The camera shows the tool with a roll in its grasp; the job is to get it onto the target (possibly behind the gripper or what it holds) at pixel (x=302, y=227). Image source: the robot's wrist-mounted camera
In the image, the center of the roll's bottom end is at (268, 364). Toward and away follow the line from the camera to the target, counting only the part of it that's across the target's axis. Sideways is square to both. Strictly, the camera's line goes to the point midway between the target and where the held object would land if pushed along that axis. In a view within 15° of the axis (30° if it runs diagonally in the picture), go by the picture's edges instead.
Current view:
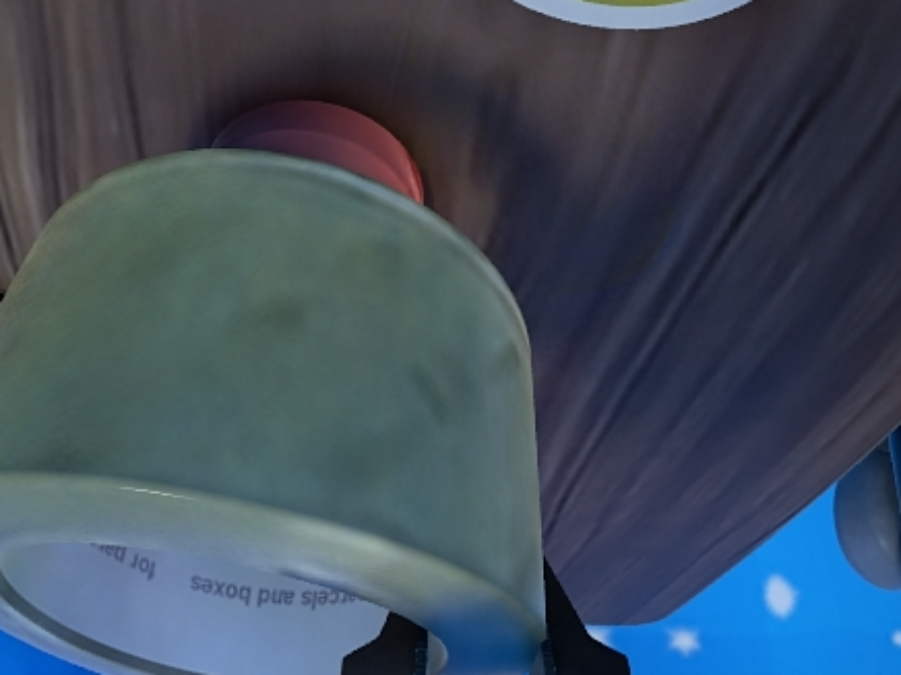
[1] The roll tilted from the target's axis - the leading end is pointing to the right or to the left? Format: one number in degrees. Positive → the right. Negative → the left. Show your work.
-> Leading end at (268, 364)
50 mm back along its center line: (226, 573)
If it were straight, that would be at (223, 575)
The difference has a component of 2.0 px to the right
At about 5.32 px/mm, that's 2.0 / 5.32 = 0.4 mm
Its rear end leans asin(0.4 / 50) = 0° that way
=> 0
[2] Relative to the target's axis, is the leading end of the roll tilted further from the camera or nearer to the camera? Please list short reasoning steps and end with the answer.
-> Leading end at (268, 364)
50 mm back along its center line: (226, 573)
If it were straight, that would be at (223, 575)
The difference has a component of 2.7 px nearer to the camera
At about 1.69 px/mm, that's 2.7 / 1.69 = 1.6 mm
Its rear end leans asin(1.6 / 50) = 2° that way, so its leading end points further from the camera
=> further
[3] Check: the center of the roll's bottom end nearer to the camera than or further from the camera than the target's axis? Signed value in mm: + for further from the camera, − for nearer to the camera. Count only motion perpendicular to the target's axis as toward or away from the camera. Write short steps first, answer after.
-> Leading end at (268, 364), target at (302, 227)
Gap along the axis ≈ 58.8 mm
Pushed straight on, it lands at (312, 196)
Its miss has a component of 32.5 px nearer to the camera
Scale that way ≈ 2.62 px/mm
Offset = 32.5 / 2.62 = 12.4 mm
=> -12.4
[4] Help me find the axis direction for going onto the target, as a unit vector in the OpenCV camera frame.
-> [0.02, -0.79, 0.62]
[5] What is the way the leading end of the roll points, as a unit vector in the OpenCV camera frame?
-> [0.01, -0.77, 0.64]
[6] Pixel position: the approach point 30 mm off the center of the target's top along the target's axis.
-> (282, 303)
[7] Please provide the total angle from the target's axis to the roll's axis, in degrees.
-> 2
